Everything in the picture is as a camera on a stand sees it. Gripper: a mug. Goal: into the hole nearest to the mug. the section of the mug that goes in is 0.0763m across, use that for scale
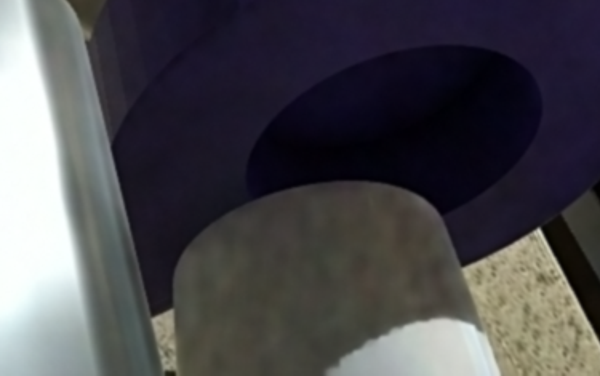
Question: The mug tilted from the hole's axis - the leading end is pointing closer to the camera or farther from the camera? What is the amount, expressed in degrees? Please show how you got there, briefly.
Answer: If it were straight, the mug would be seen about 59° from end-on
It's seen about 62° from end-on
Its back end leans 62 - 59 = 3° farther from the camera, so its leading end points closer to the camera
Answer: Closer, 3°

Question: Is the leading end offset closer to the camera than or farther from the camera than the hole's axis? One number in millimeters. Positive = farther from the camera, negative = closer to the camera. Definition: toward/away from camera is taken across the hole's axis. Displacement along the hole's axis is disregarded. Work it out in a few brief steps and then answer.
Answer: Leading end at (309, 249), hole at (398, 149)
Gap along the axis ≈ 9.0 mm
Pushed straight in, it lands at (301, 221)
Its miss has a component of 38.0 px farther from the camera
Scale that way ≈ 2.07 px/mm
Offset = 38.0 / 2.07 = 18.4 mm
Answer: 18.4

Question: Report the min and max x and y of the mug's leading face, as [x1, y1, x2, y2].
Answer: [176, 176, 435, 312]

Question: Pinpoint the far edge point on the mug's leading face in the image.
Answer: (331, 303)

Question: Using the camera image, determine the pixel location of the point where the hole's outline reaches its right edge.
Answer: (542, 101)

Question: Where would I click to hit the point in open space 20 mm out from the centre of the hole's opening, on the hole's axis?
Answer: (420, 212)

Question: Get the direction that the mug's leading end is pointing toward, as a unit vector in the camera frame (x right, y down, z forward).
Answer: [-0.24, -0.76, 0.61]

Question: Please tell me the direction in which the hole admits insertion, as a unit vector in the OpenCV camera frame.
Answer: [-0.30, -0.71, 0.63]

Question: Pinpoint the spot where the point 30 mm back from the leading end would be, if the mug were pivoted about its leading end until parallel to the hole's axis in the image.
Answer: (338, 350)
